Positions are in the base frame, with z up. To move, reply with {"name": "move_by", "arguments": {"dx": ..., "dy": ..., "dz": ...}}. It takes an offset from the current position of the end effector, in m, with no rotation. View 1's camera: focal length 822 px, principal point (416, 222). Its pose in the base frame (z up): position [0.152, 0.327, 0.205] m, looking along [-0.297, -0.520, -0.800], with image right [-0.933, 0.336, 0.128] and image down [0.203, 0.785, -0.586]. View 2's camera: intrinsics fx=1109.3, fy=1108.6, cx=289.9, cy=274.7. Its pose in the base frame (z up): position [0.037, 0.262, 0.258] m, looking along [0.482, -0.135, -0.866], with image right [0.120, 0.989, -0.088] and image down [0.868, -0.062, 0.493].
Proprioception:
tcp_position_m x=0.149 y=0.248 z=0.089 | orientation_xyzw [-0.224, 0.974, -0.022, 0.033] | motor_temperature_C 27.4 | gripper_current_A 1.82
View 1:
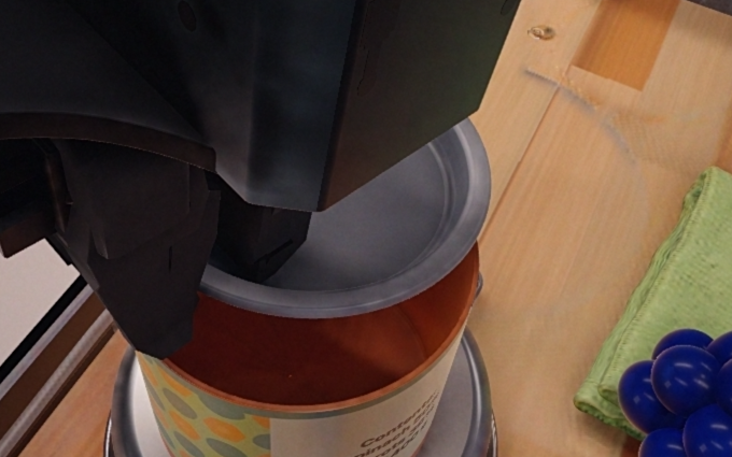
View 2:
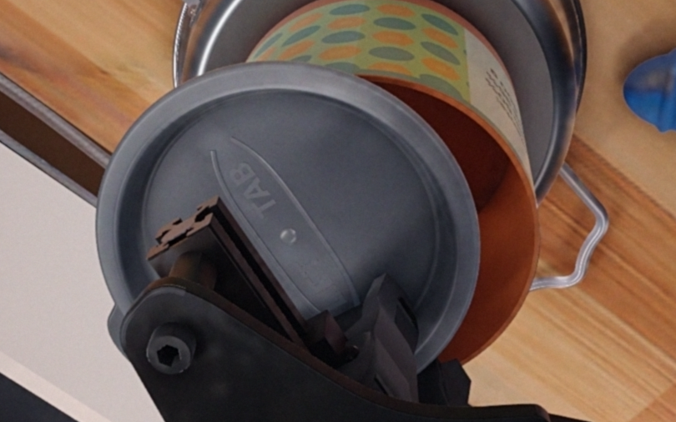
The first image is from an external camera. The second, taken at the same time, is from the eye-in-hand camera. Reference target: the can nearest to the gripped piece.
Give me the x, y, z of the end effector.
x=0.149 y=0.248 z=0.089
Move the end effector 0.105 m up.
{"name": "move_by", "arguments": {"dx": 0.000, "dy": 0.000, "dz": 0.105}}
